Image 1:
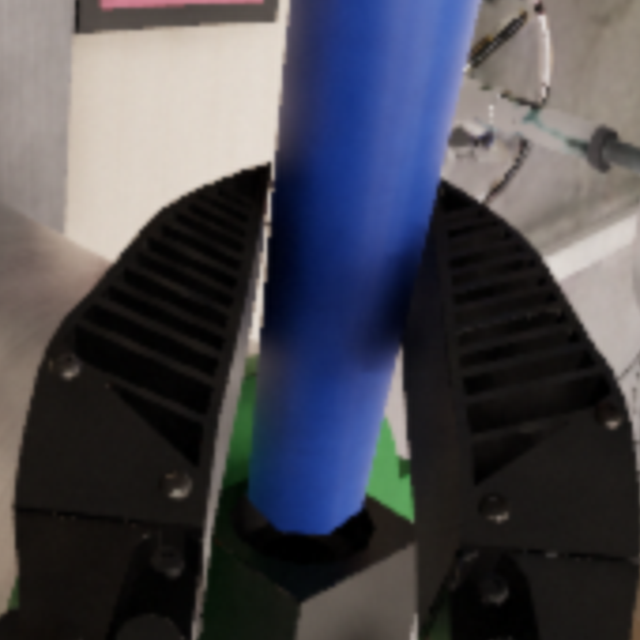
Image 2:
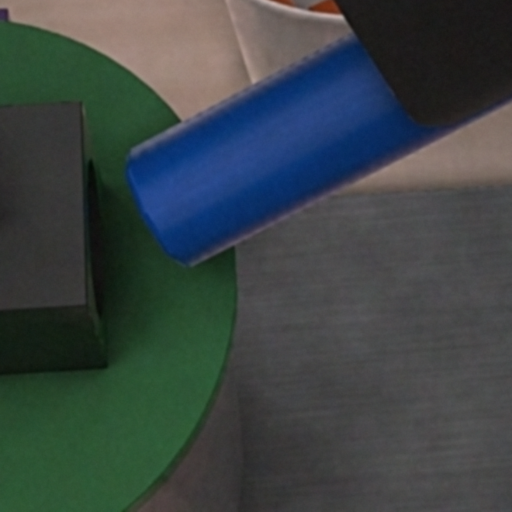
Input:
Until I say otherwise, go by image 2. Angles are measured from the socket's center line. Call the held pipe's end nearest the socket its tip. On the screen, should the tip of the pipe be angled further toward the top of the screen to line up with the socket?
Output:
Yes
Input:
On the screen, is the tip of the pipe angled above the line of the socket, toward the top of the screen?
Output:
No
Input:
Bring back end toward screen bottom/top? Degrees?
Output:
Toward screen bottom, 23°
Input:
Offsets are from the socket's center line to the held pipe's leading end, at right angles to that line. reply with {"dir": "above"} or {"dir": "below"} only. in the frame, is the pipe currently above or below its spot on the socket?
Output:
{"dir": "above"}
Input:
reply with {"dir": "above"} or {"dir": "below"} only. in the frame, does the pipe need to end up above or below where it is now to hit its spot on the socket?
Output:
{"dir": "below"}
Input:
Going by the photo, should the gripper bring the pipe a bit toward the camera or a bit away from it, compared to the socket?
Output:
A bit away from the camera, 1.3 mm.
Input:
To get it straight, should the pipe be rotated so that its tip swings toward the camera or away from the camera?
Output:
Toward the camera
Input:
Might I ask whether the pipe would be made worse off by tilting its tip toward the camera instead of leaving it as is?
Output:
No
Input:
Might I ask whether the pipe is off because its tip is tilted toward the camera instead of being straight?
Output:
No
